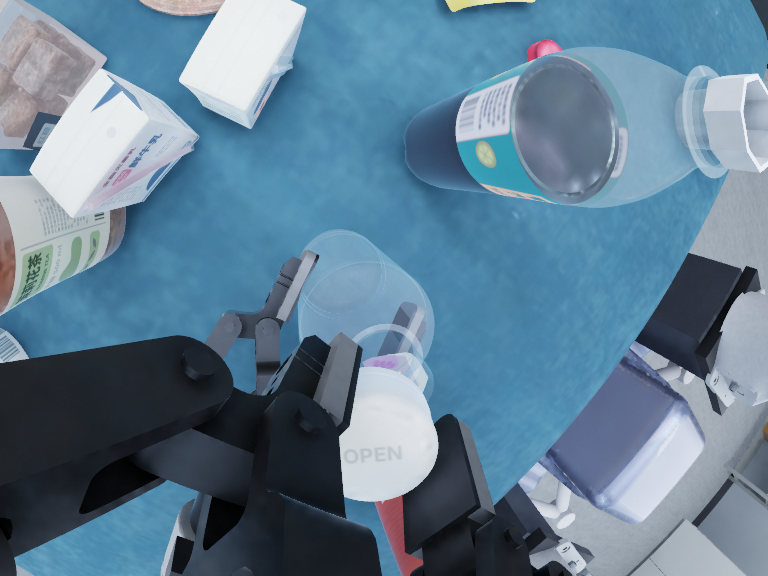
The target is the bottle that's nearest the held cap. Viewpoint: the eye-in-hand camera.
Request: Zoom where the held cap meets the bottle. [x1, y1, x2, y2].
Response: [180, 250, 430, 500]
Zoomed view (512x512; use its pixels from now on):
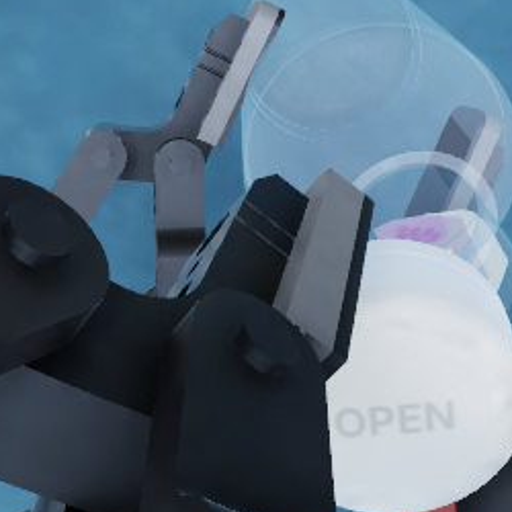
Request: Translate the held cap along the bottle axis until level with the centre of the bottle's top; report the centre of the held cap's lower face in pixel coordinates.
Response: (351, 234)
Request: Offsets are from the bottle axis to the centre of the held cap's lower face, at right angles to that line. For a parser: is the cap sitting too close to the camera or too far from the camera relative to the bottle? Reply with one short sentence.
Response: It is too close to the camera.
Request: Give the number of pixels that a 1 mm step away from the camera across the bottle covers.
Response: 4.9
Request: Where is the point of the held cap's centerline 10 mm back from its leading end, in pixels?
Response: (392, 388)
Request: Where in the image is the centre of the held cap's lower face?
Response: (389, 350)
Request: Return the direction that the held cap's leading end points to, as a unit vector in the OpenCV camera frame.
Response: [-0.07, -0.17, 0.98]
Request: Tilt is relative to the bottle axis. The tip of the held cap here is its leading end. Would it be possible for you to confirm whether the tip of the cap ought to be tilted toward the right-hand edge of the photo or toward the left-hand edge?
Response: It ought to be tilted toward the left-hand edge.
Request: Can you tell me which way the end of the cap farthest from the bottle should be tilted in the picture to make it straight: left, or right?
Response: Right
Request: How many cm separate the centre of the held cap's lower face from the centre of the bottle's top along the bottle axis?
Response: 3.54 cm
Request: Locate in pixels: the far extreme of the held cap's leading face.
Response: (428, 440)
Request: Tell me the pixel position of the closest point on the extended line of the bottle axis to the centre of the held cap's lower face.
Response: (474, 345)
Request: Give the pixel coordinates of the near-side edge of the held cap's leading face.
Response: (346, 245)
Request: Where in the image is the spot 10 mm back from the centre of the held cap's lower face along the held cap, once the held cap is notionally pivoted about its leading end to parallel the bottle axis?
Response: (404, 394)
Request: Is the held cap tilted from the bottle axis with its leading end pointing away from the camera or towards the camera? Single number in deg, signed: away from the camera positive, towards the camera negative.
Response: 8.7
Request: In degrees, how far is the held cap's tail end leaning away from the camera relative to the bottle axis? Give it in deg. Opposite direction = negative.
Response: -8.7
